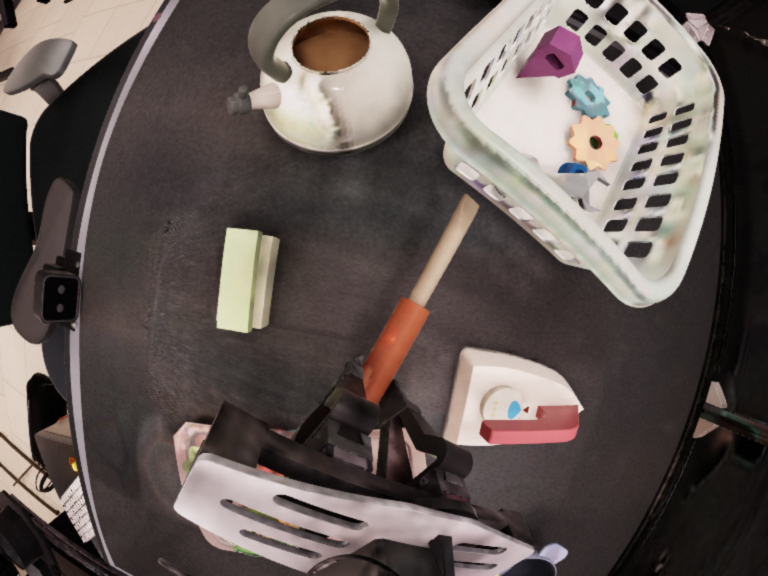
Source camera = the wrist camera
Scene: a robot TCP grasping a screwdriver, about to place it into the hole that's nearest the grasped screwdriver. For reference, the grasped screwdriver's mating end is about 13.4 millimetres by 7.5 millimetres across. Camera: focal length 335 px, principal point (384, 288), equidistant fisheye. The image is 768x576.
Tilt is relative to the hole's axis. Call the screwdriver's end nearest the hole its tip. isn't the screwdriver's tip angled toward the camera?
no

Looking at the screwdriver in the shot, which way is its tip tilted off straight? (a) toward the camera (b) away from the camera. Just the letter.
b

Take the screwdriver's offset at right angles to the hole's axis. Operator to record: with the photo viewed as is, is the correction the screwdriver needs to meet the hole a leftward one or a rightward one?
Rightward

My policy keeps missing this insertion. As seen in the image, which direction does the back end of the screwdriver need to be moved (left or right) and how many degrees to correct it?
Left, 2 degrees

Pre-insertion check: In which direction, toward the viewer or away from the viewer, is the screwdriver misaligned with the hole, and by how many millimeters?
Away from the viewer, 3.7 mm

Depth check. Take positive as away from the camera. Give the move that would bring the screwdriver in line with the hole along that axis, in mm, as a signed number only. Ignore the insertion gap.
-3.7

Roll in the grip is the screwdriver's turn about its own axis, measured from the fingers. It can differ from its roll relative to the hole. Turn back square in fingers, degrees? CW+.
-10°

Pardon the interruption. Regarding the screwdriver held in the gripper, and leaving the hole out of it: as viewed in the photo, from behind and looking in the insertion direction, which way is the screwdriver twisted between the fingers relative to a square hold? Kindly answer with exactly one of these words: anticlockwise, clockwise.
clockwise

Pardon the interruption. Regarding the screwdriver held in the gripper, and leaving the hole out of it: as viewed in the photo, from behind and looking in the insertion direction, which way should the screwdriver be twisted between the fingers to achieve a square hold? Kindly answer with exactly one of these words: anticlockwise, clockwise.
anticlockwise
